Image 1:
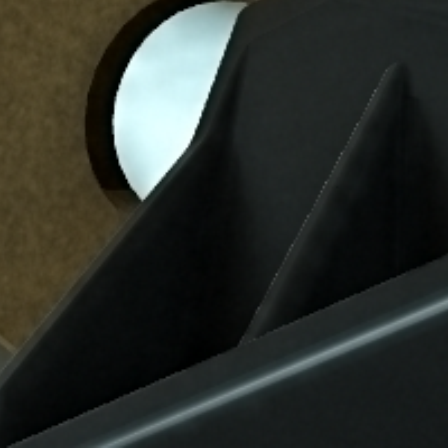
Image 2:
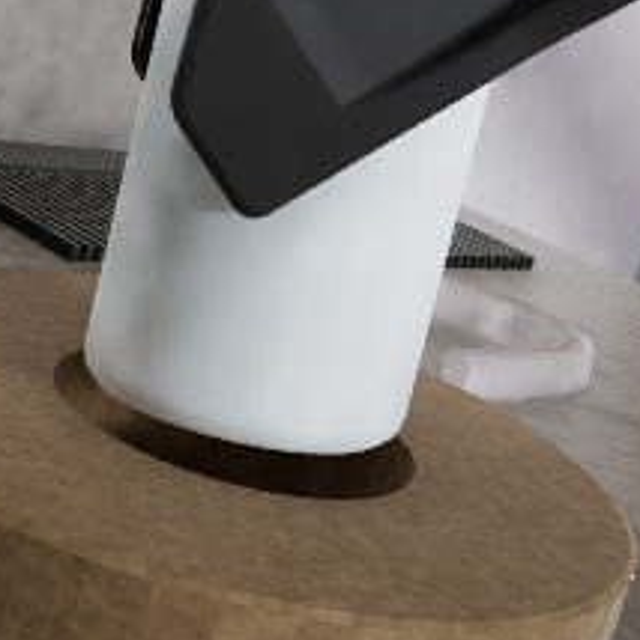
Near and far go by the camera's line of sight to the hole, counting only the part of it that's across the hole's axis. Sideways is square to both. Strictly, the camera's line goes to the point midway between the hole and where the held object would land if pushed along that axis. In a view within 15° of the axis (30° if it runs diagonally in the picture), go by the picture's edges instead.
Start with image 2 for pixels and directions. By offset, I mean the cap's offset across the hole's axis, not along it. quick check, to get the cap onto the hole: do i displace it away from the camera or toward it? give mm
away from the camera, 0.8 mm

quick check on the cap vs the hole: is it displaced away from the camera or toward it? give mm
toward the camera, 0.8 mm

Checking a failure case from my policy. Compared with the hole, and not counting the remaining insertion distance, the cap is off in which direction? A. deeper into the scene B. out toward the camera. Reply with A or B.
B

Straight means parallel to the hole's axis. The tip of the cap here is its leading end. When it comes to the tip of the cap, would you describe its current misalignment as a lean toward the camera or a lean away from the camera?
Toward

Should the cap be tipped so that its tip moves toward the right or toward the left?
Its tip should move toward the left.

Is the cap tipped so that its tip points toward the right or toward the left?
Its tip points toward the right.

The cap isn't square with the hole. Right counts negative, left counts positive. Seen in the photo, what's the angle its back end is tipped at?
3°
